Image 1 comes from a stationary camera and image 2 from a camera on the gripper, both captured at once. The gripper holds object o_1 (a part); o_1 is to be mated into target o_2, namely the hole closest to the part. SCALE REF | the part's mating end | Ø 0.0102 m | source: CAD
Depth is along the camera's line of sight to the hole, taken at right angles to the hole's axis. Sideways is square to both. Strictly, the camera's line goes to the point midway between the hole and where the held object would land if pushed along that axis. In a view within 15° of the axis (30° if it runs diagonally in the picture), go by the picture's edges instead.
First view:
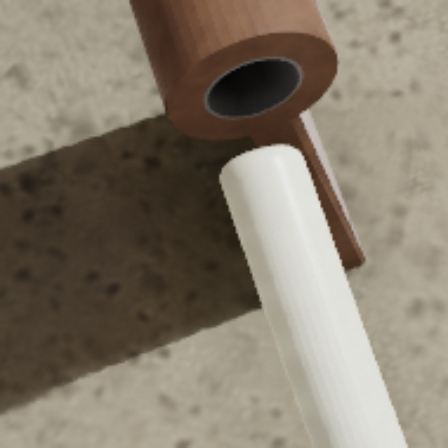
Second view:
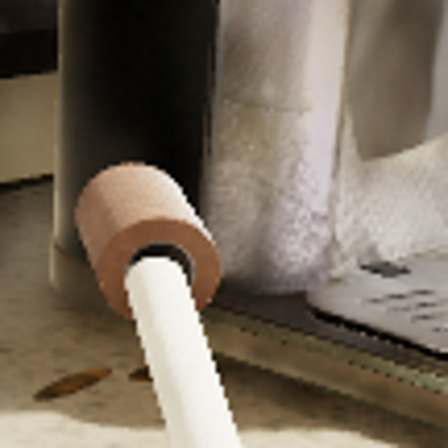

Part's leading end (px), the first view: (256, 154)
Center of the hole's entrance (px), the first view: (253, 89)
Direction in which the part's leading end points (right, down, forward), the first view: [-0.31, -0.95, 0.10]
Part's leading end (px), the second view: (153, 276)
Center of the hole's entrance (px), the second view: (160, 272)
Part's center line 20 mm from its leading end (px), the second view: (171, 342)
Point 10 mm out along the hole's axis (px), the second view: (168, 288)
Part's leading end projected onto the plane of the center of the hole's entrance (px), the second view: (145, 260)
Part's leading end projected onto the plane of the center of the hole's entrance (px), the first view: (231, 84)
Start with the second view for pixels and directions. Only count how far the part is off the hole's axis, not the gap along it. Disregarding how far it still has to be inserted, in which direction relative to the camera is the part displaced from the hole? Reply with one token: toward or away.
toward
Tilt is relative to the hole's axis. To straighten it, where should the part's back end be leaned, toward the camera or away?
It should be leaned toward the camera.
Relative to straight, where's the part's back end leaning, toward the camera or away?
It's leaning away from the camera.
